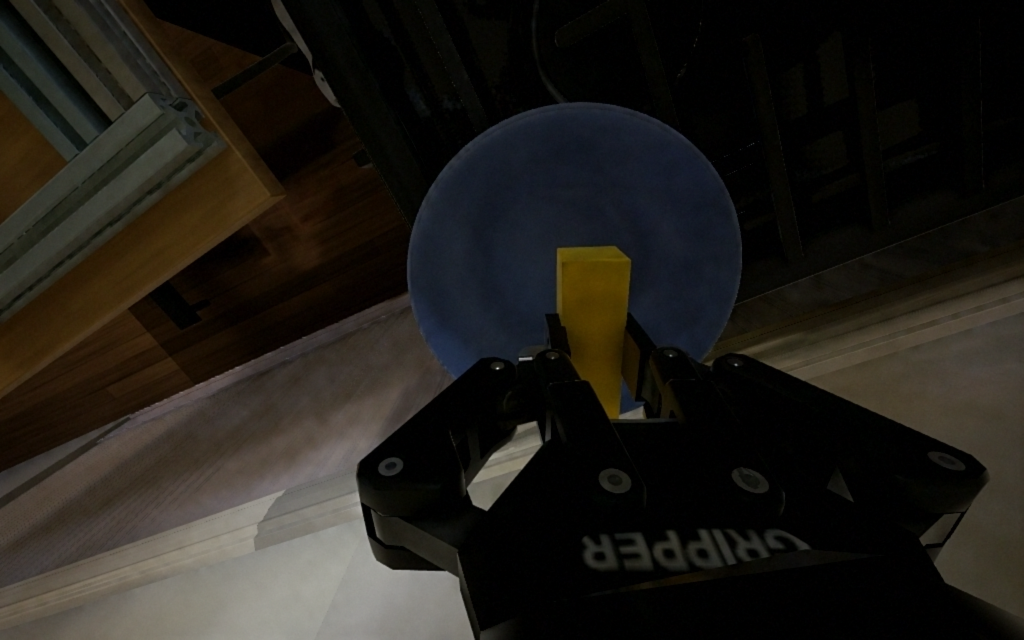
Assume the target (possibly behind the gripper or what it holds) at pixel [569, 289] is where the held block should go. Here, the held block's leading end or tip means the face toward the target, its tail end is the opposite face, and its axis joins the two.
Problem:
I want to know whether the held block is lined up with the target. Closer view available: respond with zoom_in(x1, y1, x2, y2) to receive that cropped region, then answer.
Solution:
zoom_in(220, 0, 840, 620)
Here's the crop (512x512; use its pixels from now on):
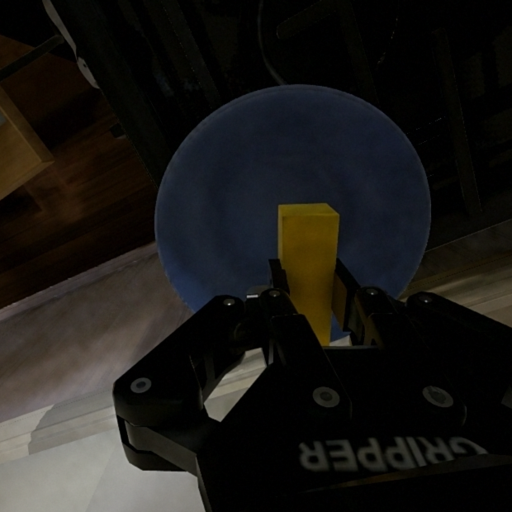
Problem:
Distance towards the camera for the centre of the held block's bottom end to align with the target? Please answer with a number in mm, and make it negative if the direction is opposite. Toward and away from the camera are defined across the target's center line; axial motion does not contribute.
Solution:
14.9
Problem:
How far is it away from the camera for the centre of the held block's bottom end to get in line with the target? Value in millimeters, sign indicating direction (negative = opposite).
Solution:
-14.9
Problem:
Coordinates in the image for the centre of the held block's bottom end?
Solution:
(300, 272)
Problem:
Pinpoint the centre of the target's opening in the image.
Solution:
(288, 239)
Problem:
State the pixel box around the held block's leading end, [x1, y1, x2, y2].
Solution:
[277, 202, 326, 331]
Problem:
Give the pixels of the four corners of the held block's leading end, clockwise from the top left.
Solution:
(278, 204), (326, 202), (318, 331), (277, 331)
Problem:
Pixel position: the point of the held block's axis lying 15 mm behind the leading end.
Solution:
(303, 283)
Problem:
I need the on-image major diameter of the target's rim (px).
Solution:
272
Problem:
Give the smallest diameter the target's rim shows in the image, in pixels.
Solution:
254
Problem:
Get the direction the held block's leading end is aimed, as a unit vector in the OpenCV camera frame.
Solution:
[0.04, -0.37, 0.93]
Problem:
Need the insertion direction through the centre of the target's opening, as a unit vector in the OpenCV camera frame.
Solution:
[0.05, -0.39, 0.92]
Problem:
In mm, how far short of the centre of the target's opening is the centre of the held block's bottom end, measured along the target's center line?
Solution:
20.0 mm
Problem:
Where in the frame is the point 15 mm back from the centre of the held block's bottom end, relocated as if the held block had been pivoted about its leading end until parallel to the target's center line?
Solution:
(303, 284)
